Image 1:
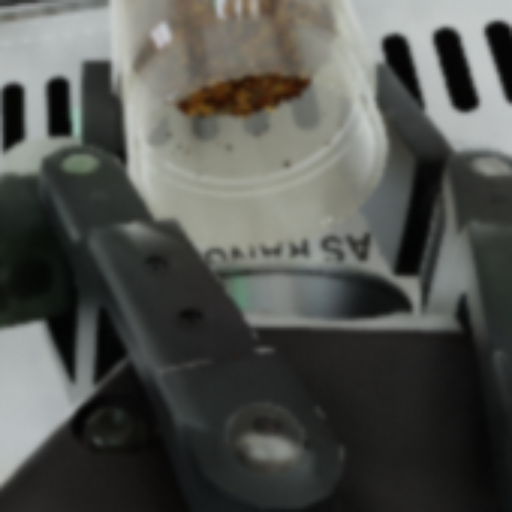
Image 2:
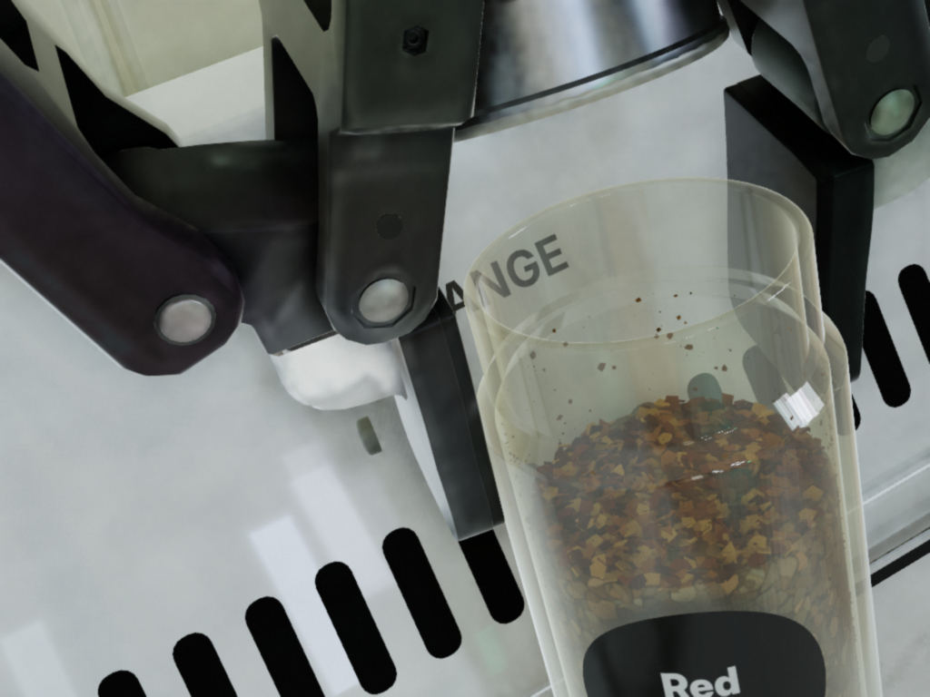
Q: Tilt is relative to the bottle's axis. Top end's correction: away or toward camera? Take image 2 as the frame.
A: toward

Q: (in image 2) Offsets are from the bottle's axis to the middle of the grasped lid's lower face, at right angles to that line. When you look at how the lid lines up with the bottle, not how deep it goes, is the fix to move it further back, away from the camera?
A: No

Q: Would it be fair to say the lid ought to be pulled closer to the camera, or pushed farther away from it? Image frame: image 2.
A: pulled

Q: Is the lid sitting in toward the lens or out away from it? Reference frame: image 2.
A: out

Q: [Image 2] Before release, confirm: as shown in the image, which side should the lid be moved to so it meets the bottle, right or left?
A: Right

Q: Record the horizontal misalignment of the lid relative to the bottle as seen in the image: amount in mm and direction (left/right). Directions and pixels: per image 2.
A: 6.7 mm left

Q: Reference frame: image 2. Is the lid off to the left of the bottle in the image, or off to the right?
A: It's off to the left.

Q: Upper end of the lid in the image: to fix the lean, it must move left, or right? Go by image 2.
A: right

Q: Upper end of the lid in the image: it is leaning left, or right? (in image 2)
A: left

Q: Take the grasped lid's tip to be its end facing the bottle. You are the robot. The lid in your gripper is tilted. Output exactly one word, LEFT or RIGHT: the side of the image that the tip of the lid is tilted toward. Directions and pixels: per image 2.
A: RIGHT
